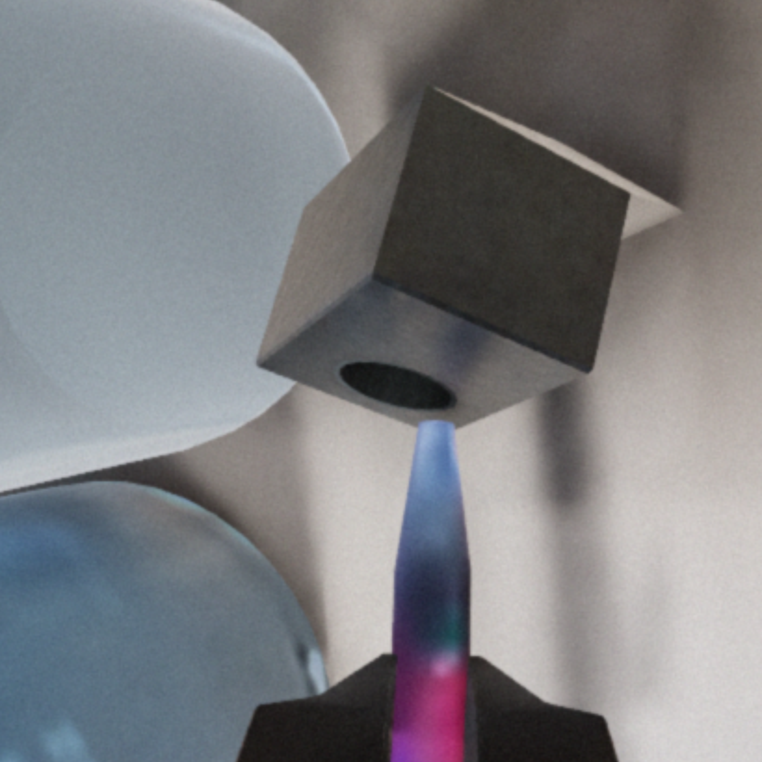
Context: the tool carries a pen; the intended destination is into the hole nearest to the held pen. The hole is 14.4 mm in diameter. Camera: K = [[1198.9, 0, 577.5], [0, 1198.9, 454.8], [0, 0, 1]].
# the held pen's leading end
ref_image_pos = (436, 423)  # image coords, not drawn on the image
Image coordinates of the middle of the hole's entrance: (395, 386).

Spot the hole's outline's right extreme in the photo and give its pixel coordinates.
(451, 401)
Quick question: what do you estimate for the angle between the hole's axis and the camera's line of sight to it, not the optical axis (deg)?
71°
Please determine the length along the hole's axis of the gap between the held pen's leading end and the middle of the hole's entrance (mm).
4 mm
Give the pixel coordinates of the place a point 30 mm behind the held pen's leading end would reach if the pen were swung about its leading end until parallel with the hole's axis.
(376, 657)
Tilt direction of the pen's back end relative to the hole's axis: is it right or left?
right
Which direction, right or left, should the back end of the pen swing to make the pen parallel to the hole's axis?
left
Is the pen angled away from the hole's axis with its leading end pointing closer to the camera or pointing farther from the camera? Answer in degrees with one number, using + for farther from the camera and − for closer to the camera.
-10
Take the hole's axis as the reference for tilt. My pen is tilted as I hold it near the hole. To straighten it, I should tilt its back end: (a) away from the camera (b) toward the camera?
b
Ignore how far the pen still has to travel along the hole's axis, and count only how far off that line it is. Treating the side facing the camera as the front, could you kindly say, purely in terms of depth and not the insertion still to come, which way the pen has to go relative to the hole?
Toward the back
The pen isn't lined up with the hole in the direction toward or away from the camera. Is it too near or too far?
Too near
